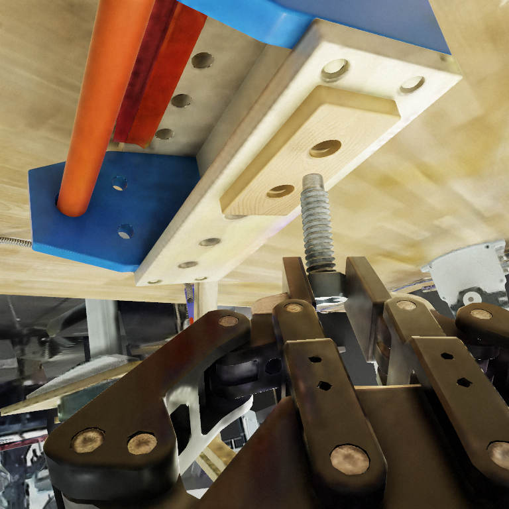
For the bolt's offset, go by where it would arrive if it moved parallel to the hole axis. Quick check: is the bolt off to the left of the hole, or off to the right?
It's off to the left.
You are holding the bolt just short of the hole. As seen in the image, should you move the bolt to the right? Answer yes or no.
Yes
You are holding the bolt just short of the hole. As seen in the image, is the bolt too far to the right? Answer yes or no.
No
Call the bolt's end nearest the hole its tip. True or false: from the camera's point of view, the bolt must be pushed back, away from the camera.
True
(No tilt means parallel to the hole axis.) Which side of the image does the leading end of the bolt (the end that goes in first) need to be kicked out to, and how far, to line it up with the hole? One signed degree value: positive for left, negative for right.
9°
